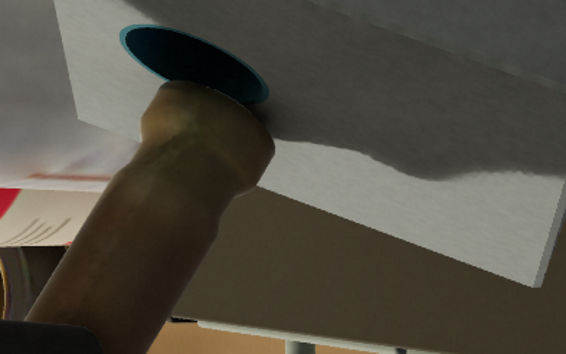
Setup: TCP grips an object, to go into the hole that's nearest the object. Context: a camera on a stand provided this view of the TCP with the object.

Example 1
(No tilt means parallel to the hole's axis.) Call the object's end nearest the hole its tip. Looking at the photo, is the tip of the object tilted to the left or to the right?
To the right.

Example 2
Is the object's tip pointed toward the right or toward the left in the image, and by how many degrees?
Toward the right, 6°

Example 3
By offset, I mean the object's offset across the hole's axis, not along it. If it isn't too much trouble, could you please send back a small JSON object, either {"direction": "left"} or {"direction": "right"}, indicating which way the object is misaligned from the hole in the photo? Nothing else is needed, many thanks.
{"direction": "right"}

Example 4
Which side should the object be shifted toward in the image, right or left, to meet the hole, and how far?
Left, 4.5 mm

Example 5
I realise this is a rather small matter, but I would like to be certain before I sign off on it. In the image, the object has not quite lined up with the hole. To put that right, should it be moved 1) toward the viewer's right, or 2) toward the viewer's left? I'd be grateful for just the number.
2

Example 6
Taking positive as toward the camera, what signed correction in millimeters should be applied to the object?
+7.6 mm

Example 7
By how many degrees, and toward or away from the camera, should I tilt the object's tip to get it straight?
6 degrees, toward the camera.

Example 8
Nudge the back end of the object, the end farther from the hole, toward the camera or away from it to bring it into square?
Away from it

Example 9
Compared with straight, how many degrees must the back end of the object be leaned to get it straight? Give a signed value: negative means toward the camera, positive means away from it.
+6°
